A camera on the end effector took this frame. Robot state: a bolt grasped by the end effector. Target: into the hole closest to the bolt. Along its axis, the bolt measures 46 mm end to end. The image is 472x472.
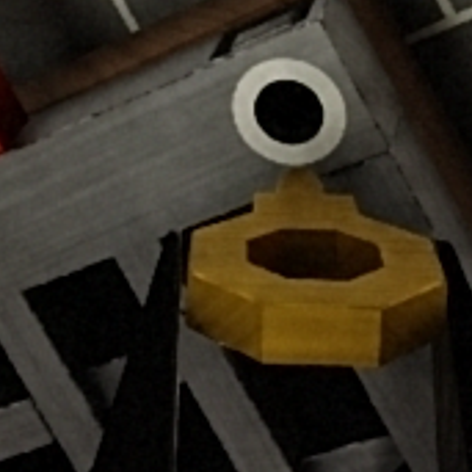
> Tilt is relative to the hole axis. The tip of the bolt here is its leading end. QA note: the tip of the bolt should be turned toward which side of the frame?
Right
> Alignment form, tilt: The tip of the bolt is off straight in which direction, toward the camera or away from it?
The tip is off straight by 15° away from the camera.
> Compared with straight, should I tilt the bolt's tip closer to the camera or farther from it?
Closer to the camera.
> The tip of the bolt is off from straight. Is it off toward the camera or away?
away
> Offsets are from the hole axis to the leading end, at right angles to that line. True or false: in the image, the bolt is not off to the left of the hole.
True
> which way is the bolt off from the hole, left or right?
right
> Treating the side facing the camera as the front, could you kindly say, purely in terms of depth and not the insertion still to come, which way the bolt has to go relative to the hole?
Toward the front
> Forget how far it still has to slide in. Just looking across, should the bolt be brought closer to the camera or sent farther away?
closer
